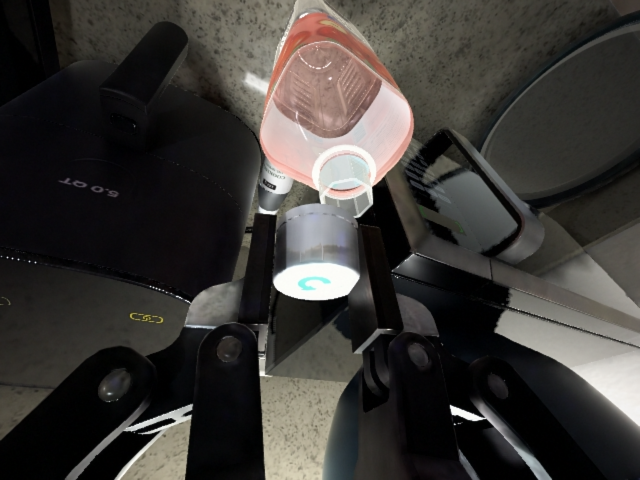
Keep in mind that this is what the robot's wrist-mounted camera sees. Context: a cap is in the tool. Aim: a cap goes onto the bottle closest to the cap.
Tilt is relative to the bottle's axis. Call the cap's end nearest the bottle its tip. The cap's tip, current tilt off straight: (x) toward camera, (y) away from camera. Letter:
x
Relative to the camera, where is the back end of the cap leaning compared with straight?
Away from the camera
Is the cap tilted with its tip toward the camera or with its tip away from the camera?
It's tilted 7° with its tip toward the camera.
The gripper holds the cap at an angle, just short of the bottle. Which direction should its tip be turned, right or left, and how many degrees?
Left, 3 degrees
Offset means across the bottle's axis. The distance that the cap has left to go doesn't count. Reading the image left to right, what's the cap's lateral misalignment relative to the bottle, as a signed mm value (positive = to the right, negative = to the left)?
-13.4 mm
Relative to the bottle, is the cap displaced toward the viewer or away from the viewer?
Toward the viewer
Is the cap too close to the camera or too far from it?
Too close
